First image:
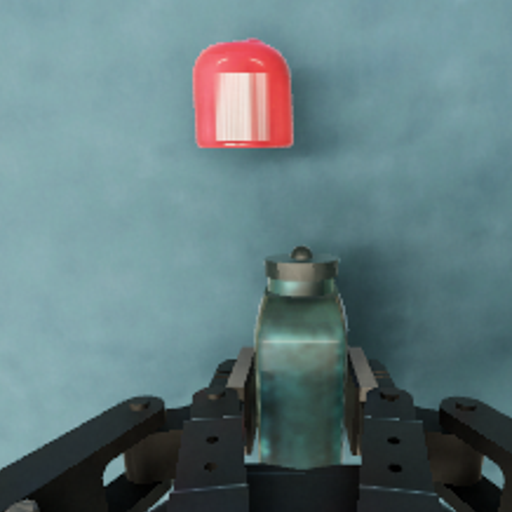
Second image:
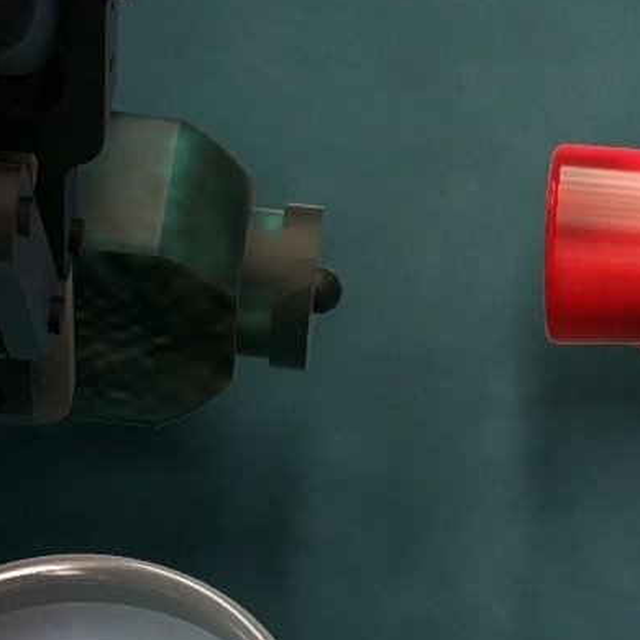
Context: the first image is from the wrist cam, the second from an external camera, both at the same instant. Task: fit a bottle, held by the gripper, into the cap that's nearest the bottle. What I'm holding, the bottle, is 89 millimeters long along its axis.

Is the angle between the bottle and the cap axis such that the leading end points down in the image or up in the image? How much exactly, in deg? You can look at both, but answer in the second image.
down, 4 deg

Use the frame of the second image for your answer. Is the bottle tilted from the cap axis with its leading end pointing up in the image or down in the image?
down

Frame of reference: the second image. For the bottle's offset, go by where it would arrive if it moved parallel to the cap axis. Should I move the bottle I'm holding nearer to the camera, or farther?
I should move it farther.

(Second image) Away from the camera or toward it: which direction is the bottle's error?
Toward the camera.

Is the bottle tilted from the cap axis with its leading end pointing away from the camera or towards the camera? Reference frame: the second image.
away

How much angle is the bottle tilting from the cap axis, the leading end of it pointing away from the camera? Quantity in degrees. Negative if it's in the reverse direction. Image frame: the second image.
4

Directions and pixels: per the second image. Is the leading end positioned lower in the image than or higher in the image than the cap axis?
lower

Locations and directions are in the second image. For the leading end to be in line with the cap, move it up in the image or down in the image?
up

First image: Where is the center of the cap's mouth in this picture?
(245, 147)

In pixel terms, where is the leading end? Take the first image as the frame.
(301, 245)

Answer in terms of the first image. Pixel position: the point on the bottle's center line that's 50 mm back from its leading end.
(301, 392)

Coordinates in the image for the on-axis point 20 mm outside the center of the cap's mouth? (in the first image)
(249, 216)

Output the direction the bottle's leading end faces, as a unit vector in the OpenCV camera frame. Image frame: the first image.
[0.00, -0.94, -0.34]

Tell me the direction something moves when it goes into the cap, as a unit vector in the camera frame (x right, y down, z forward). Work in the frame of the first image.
[-0.01, -0.90, -0.43]

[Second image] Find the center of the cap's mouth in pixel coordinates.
(550, 244)

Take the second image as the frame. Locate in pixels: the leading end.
(342, 293)

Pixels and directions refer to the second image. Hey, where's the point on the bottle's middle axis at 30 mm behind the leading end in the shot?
(129, 270)

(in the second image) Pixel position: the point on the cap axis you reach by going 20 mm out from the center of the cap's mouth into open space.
(411, 238)

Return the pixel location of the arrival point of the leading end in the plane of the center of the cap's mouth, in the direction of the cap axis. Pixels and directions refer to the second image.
(540, 300)

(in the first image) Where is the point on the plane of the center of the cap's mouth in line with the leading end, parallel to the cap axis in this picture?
(301, 146)
